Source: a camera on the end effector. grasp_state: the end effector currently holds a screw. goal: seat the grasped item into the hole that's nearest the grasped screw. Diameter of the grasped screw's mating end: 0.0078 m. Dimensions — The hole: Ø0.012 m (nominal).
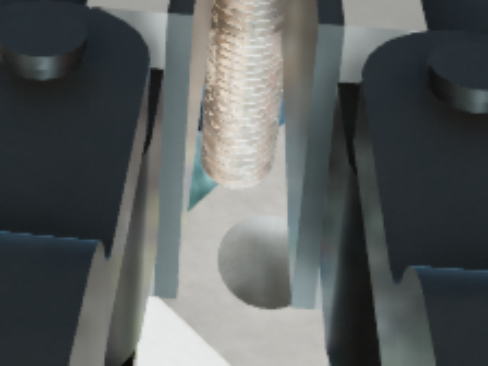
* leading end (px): (236, 160)
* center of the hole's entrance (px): (267, 260)
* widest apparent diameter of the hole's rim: 102 px
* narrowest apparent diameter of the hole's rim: 93 px
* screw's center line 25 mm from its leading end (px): (250, 12)
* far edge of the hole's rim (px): (273, 215)
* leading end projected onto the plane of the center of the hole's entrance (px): (224, 270)
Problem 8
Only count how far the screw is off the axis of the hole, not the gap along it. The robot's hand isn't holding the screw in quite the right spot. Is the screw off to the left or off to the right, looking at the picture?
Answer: It's off to the left.
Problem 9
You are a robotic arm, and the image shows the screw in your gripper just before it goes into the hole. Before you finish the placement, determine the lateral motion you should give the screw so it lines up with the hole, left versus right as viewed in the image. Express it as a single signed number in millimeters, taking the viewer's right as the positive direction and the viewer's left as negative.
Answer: +5 mm
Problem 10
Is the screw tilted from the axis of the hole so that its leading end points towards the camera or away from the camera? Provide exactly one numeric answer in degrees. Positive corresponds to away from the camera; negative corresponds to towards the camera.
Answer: -0.3
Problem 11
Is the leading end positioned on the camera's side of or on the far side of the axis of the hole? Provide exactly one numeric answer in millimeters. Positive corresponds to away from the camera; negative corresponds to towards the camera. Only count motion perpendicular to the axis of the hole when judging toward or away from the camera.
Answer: -2
